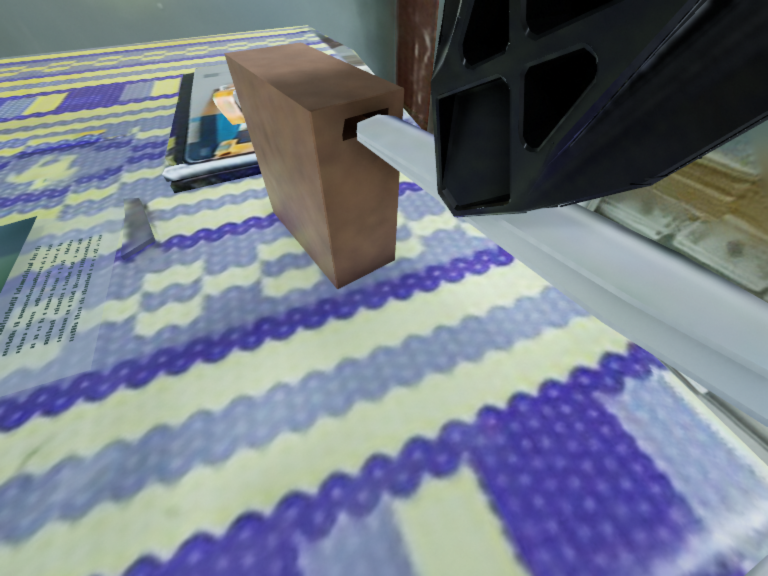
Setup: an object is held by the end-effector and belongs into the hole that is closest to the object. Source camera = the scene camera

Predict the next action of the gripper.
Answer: Turn the object 6° clockwise, as seen from its rear end. Then slide it straight in.
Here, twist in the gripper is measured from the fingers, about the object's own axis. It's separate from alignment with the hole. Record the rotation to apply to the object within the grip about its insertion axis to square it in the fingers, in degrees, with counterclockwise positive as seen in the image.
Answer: -6°
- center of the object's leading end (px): (367, 122)
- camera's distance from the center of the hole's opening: 8.4 cm
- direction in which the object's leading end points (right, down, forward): [-0.59, -0.62, 0.52]
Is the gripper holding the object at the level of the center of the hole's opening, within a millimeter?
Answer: yes
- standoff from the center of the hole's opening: 0 mm
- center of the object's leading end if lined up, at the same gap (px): (366, 124)
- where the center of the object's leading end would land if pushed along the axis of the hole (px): (367, 122)
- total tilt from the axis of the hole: 0°
